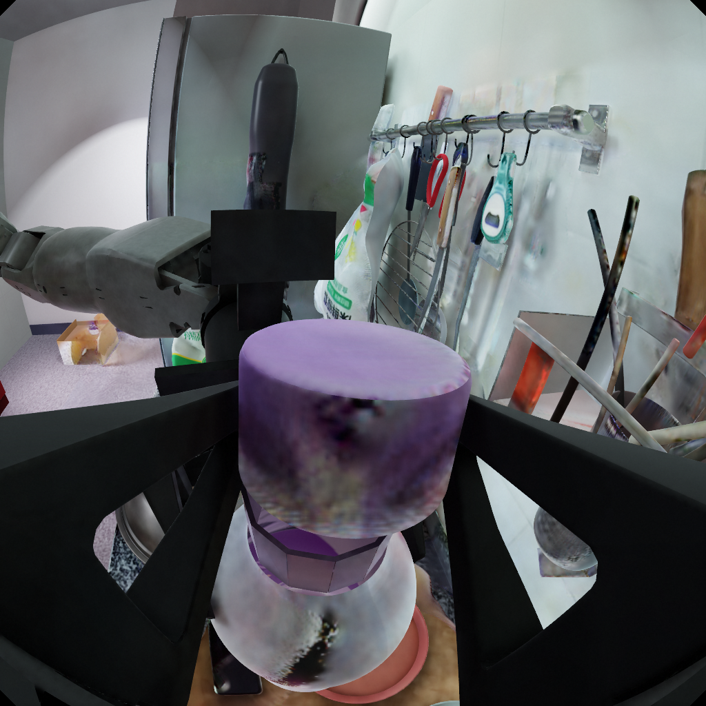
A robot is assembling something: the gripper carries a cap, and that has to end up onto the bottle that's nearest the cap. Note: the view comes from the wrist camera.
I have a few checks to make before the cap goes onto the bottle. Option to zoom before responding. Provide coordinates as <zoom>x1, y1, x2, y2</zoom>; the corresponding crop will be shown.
<zoom>130, 310, 470, 650</zoom>
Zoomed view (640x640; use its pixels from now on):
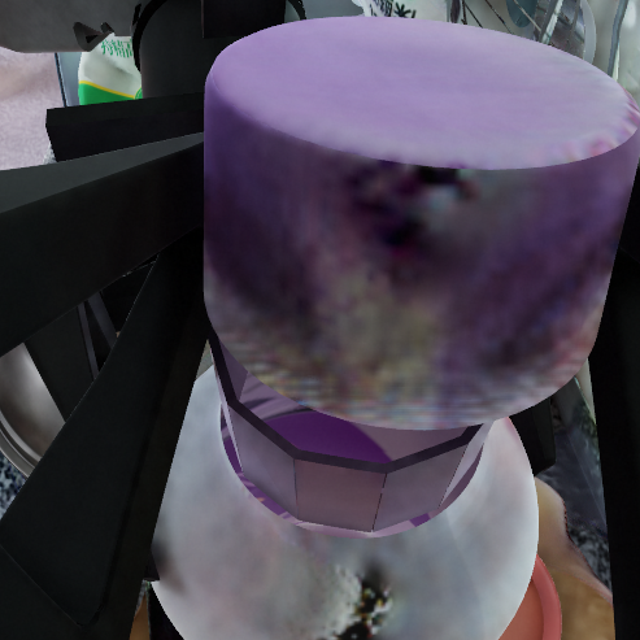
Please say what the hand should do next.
Tilt the cap's upper end 13° toward the viewer, pivoting on its bottom. Move the cap 4.2 mm to the left. Then slide it straight on.
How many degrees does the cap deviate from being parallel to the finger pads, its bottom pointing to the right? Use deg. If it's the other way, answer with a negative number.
-1
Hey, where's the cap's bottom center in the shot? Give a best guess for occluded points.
(403, 281)
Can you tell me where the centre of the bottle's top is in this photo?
(364, 333)
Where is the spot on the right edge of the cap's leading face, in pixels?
(594, 297)
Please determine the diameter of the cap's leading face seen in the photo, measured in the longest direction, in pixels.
394
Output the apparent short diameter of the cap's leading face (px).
241
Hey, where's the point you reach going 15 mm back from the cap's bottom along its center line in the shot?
(416, 175)
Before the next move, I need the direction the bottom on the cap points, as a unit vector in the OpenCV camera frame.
[-0.11, 0.94, 0.32]
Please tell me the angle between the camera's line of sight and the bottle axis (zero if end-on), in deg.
36
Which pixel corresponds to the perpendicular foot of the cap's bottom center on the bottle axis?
(370, 276)
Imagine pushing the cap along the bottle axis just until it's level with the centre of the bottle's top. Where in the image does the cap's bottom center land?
(394, 338)
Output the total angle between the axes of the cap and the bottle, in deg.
13
